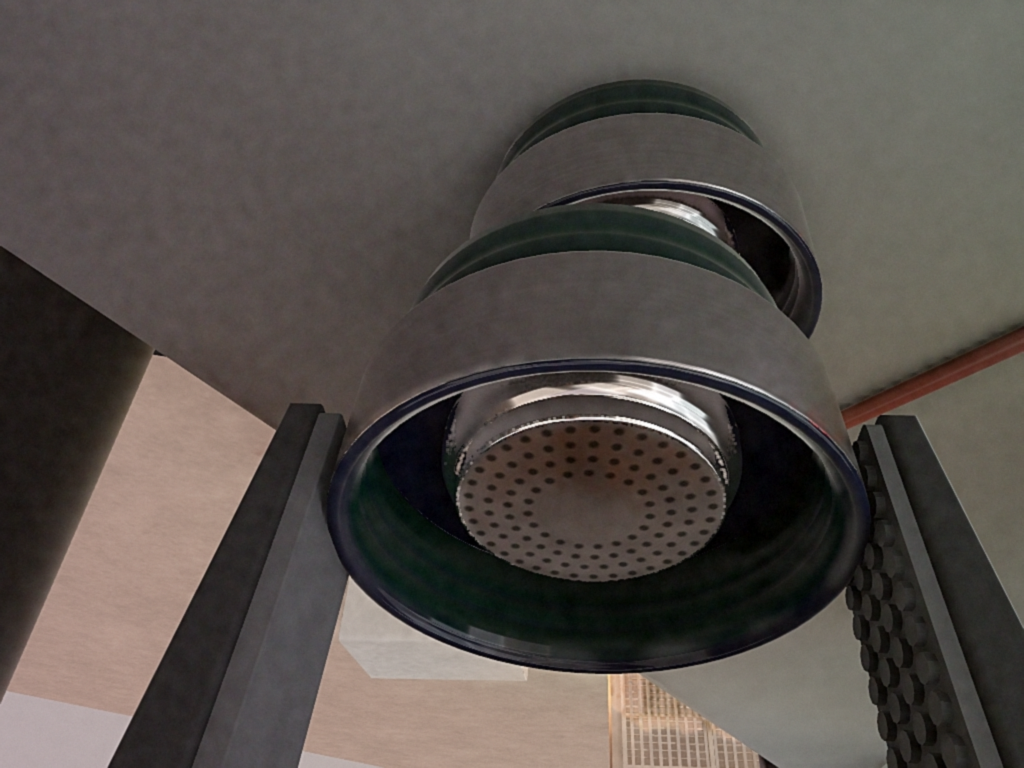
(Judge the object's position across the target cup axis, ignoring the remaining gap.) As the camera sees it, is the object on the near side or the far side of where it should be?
the near side
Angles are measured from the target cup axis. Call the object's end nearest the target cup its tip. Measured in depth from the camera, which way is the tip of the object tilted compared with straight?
Away from the camera
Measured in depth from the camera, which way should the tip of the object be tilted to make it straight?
Toward the camera
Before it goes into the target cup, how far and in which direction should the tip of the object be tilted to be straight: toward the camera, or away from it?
8° toward the camera
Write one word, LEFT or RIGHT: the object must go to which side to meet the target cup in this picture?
RIGHT
